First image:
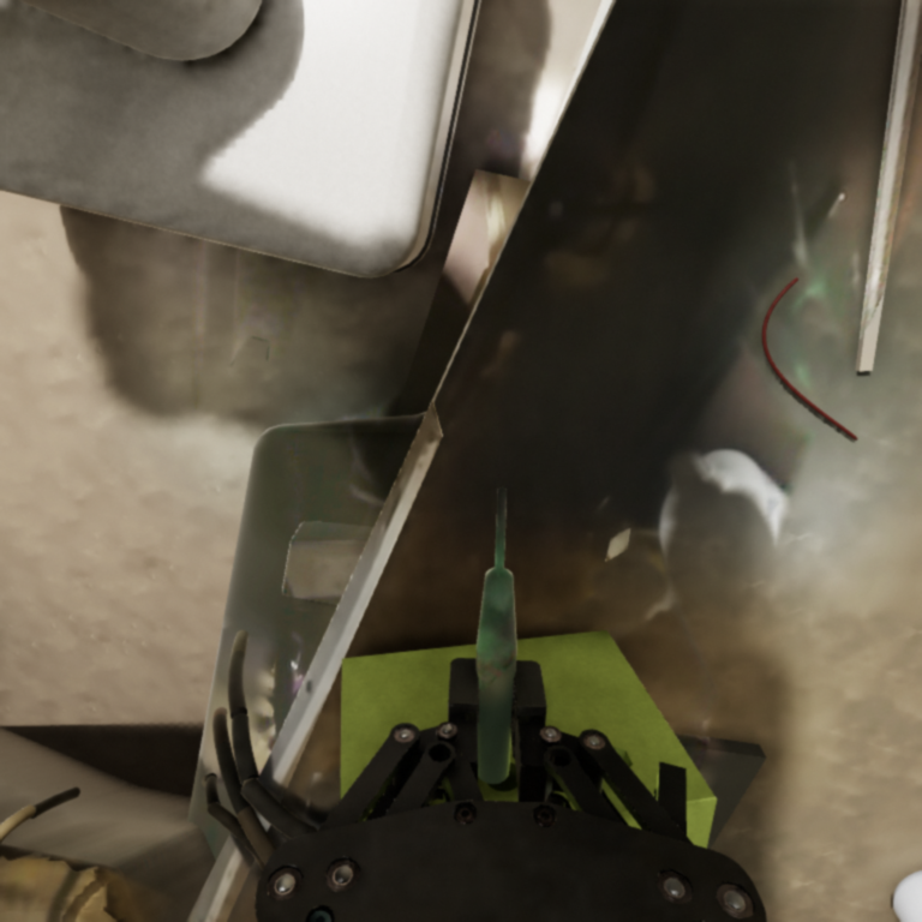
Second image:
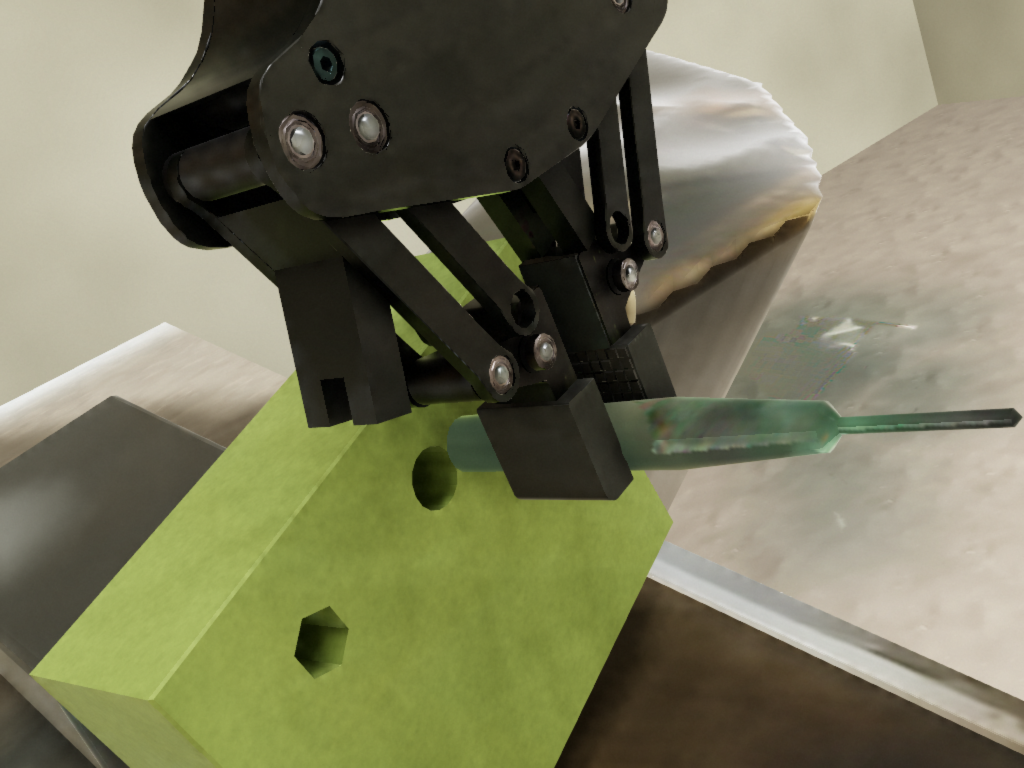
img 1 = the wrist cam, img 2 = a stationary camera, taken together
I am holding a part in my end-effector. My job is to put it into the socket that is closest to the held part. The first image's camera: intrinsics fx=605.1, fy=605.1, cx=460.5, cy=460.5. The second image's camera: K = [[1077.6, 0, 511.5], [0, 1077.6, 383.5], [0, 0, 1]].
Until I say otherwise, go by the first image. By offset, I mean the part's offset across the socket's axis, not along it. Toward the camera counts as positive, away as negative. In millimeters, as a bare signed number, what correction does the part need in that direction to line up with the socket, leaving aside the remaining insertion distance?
-5
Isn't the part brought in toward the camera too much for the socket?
Yes
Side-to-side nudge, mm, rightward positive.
3 mm
